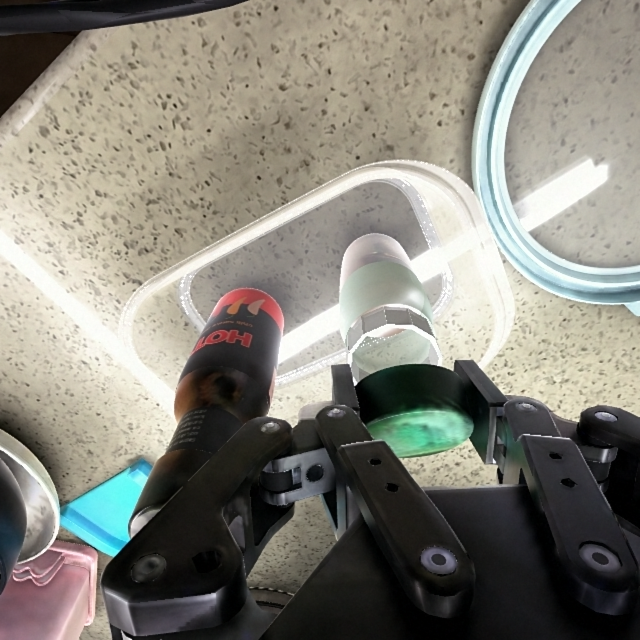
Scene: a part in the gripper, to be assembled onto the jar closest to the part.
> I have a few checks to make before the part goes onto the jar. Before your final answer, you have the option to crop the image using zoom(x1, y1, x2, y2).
zoom(300, 280, 490, 470)
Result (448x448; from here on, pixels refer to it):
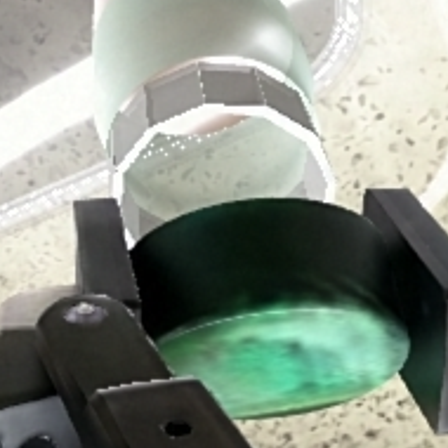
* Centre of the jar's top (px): (221, 200)
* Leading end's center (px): (249, 266)
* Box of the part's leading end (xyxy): [119, 194, 384, 324]
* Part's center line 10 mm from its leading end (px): (259, 325)
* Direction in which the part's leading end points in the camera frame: [-0.03, -0.79, 0.62]
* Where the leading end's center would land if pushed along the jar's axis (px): (242, 234)
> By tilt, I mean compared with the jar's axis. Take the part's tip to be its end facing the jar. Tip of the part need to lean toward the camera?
No
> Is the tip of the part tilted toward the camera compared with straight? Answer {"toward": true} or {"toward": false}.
{"toward": true}
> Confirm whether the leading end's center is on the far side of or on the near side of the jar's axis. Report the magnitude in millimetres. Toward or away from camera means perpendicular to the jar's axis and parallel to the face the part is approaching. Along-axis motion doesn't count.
7.3 mm to the far side
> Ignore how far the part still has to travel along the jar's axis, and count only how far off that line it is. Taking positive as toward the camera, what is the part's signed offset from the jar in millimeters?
-7.3 mm
